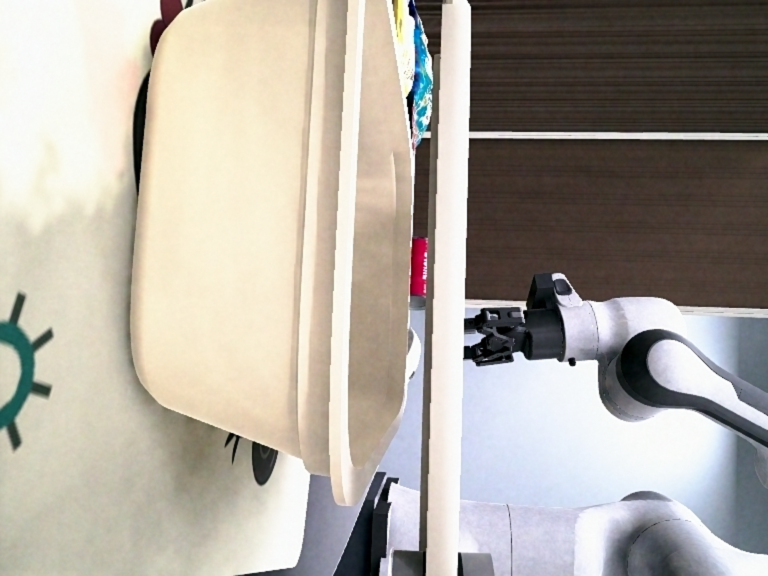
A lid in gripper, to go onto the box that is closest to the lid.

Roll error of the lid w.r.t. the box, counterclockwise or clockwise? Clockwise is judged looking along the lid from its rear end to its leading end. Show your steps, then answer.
Across its leading end, its midline runs from (427, 519) to (438, 118)
Matched to the box, that would run from (427, 521) to (438, 120)
So it's rolled about 2° counterclockwise
Final answer: counterclockwise
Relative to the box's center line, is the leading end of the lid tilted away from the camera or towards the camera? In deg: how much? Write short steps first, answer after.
If it were straight, the lid would be seen about 89° from end-on
It's seen about 89° from end-on
Its rear end leans 89 - 89 = 0°
Final answer: 0°
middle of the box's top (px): (394, 253)
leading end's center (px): (433, 314)
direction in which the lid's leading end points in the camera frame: [-0.99, -0.03, 0.10]
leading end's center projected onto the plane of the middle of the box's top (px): (392, 313)
